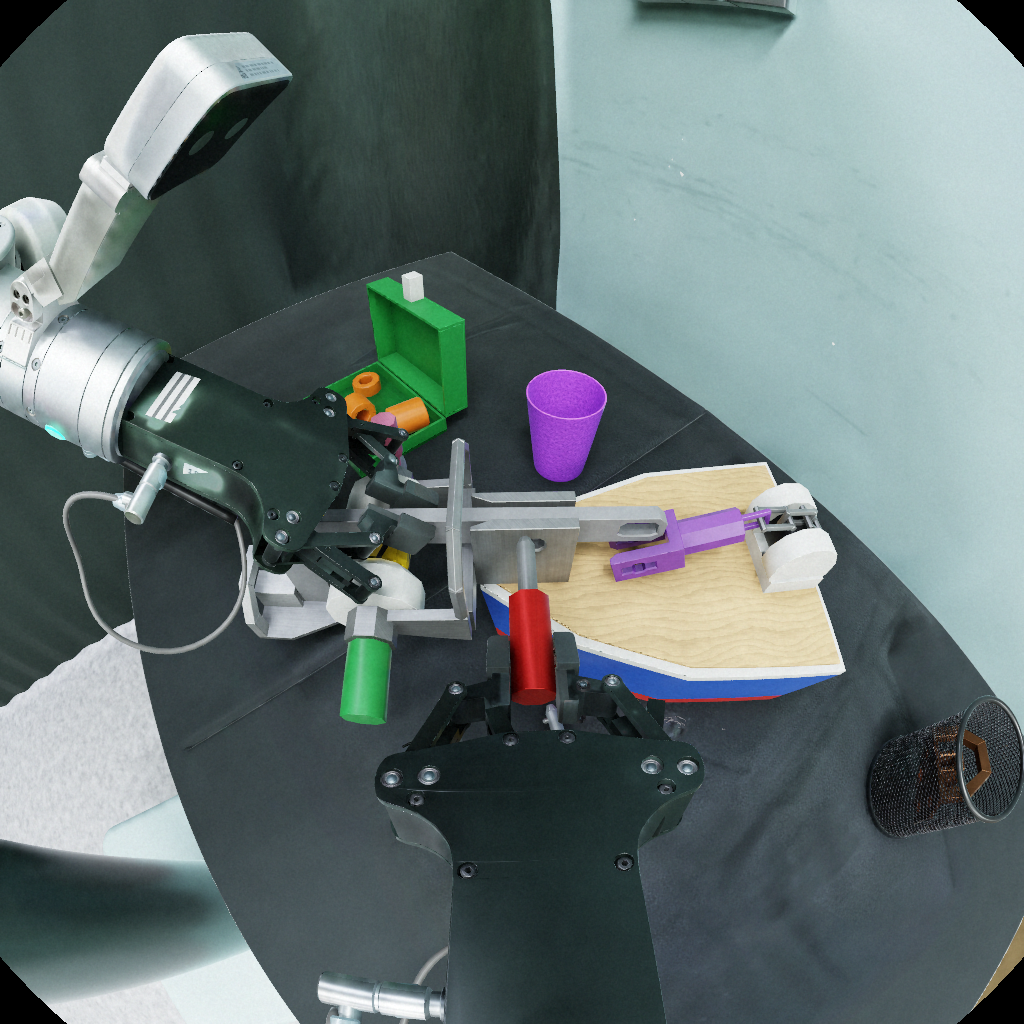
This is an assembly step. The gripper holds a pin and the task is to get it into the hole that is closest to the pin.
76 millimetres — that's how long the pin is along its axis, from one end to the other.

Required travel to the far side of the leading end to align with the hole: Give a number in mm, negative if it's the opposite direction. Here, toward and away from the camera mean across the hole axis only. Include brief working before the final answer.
Leading end at [524, 538], hole at [535, 545]
Gap along the axis ≈ 3.0 mm
Pushed straight in, it lands at [524, 533]
Its miss has a component of 12.6 px to the near side
Scale that way ≈ 1.19 px/mm
Offset = 12.6 / 1.19 = 10.6 mm
Final answer: 10.6

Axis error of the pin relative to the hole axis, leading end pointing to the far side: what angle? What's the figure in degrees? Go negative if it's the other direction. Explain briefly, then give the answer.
If it were straight, the pin would be seen about 56° from end-on
It's seen about 49° from end-on
Its tail end leans 56 - 49 = 7° to the near side, so its leading end points to the far side
Final answer: 7

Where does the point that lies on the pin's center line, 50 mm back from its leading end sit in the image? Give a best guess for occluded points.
[530, 635]

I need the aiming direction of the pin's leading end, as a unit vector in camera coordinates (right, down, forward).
[-0.03, -0.71, 0.70]

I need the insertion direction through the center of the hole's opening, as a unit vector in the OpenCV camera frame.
[-0.02, -0.80, 0.60]

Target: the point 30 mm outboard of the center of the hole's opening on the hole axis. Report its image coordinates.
[538, 601]

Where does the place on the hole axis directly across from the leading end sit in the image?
[535, 550]

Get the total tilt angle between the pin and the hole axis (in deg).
7°
